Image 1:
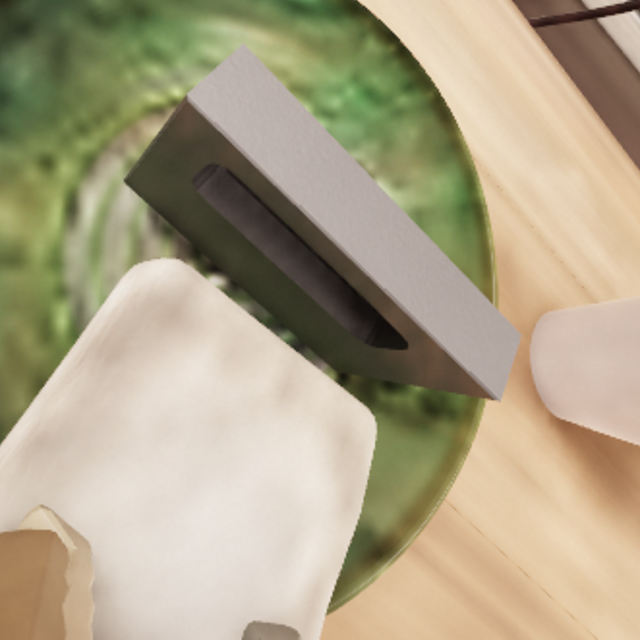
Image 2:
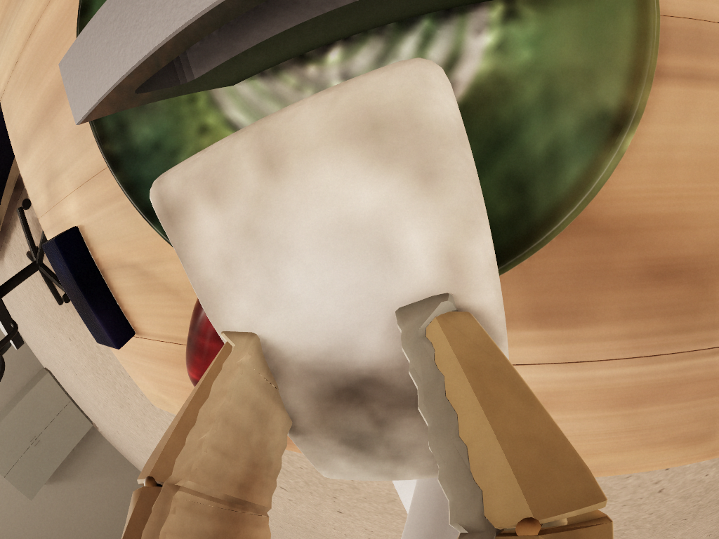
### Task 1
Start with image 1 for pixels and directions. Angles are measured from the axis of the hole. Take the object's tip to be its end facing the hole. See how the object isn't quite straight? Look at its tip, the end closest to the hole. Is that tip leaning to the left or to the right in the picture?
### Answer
Left

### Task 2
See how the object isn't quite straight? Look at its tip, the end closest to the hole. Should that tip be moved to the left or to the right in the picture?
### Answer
Right

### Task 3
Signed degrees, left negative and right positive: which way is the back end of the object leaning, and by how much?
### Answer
+6.5°

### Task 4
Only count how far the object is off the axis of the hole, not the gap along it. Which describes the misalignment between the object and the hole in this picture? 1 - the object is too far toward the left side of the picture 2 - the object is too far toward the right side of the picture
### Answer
2

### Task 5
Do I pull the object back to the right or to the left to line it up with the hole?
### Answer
left

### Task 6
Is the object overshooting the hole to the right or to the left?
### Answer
right

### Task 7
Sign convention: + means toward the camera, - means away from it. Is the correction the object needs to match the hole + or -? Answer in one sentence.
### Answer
The correction is -.

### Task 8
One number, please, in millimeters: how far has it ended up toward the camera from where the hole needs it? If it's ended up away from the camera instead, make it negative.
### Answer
+6 mm

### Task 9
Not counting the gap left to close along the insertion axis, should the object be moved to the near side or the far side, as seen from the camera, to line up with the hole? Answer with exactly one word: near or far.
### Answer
far

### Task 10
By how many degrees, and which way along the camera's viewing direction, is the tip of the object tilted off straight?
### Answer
2.1° away from the camera

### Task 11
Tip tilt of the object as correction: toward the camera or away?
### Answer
As correction, the tip should be tilted 2.1° toward the camera.
